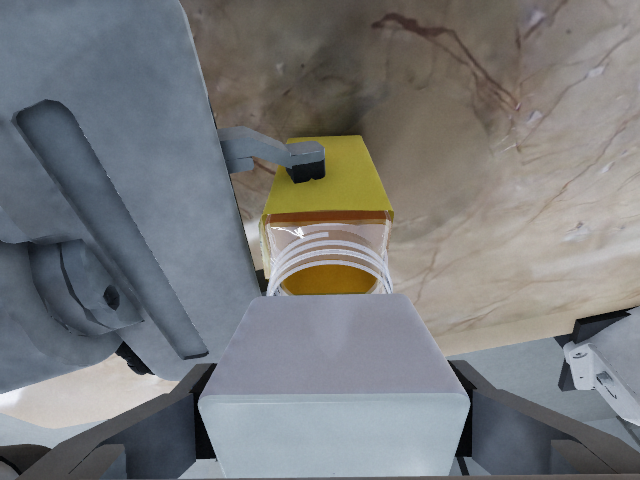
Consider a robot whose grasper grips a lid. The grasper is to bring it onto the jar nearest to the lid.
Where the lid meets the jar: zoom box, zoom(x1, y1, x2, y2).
zoom(90, 100, 470, 480)
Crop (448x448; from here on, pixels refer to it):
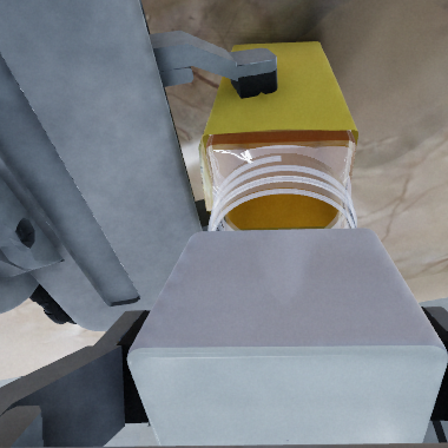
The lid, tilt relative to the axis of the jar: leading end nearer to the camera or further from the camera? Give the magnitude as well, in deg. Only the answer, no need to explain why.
further, 13 deg
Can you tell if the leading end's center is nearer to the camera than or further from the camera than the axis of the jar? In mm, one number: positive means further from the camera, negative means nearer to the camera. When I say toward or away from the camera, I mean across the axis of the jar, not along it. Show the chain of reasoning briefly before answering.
Leading end at x=284, y=298, jar at x=283, y=244
Gap along the axis ≈ 15.1 mm
Pushed straight on, it lands at x=282, y=256
Its miss has a component of 11.6 px further from the camera
Scale that way ≈ 1.86 px/mm
Offset = 11.6 / 1.86 = 6.2 mm
Answer: 6.2
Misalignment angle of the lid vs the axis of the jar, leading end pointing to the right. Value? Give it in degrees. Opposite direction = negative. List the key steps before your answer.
Leading end at x=284, y=298
30 mm back along its center line: x=286, y=413
If it were straight, that would be at x=288, y=425
The difference has a component of 1.4 px to the left
At about 4.57 px/mm, that's 1.4 / 4.57 = 0.3 mm
Its tail end leans asin(0.3 / 30) = 1° that way, so its leading end points to the right
Answer: 1
